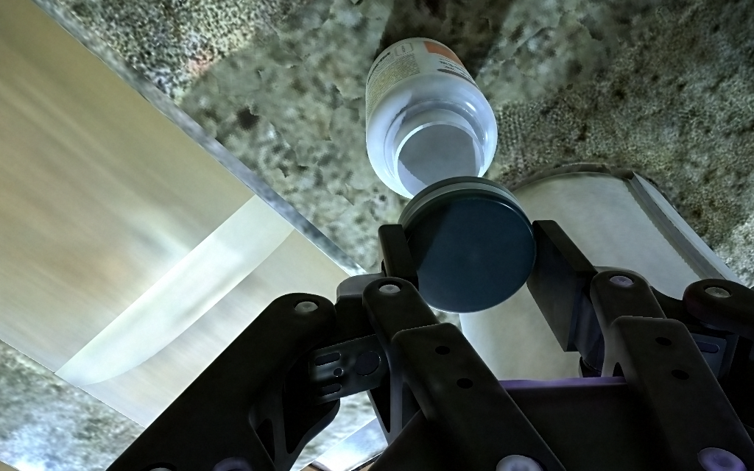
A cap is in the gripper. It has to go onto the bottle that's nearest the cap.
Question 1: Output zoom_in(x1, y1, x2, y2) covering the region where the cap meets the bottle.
zoom_in(360, 40, 620, 300)
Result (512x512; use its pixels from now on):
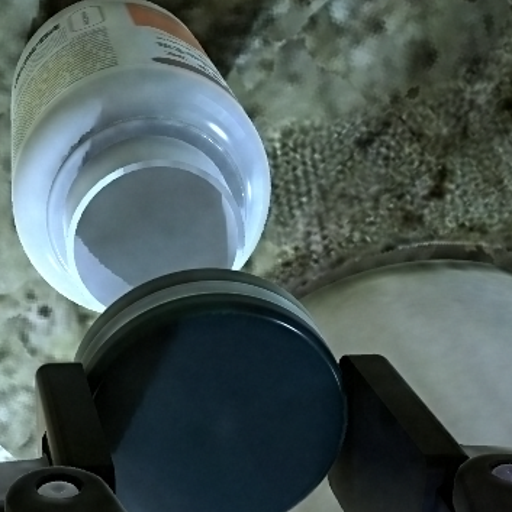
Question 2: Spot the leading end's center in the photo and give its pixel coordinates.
[198, 386]
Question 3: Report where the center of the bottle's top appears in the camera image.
[155, 245]
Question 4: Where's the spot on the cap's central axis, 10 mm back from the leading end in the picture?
[208, 419]
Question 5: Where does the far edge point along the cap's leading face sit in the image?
[229, 488]
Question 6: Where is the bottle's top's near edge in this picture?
[130, 163]
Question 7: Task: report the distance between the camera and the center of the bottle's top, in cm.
20.2 cm
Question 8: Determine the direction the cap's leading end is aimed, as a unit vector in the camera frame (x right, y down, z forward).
[-0.02, -0.48, 0.88]
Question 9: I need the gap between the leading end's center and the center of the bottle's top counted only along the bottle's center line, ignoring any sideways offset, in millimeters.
34.3 mm
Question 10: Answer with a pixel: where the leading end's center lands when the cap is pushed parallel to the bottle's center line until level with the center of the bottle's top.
[170, 294]
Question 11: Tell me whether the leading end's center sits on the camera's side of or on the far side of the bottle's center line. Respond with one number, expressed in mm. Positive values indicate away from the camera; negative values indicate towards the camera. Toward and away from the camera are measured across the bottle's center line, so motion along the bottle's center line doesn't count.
10.0
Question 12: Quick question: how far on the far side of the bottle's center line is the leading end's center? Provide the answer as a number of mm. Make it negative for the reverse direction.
10.0
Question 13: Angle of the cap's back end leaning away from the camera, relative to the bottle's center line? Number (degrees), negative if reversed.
0
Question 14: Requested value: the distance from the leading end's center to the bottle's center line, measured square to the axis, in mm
10.0 mm
